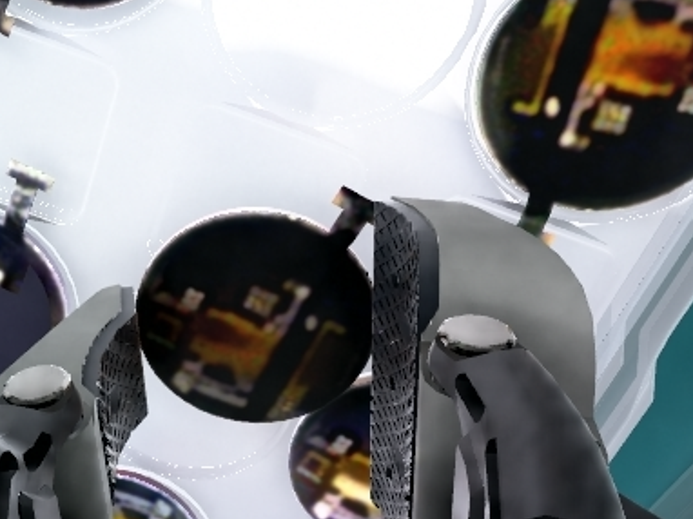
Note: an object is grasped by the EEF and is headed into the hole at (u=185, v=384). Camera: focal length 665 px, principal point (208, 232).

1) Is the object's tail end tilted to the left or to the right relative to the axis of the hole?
Right
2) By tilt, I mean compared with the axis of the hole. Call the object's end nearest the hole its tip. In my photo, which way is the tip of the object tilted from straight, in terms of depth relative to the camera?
Toward the camera
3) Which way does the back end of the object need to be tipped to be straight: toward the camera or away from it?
The back end needs to be tipped toward the camera.
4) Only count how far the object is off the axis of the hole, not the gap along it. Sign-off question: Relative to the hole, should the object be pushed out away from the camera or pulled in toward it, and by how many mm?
Out away from the camera, 26 mm
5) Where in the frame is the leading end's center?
(255, 317)
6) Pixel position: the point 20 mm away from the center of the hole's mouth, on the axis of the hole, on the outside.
(167, 439)
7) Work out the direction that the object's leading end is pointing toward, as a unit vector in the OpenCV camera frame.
[0.07, -0.39, 0.92]
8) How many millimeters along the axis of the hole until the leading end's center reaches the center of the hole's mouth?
11 mm
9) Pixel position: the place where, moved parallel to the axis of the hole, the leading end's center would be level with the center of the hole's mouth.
(259, 292)
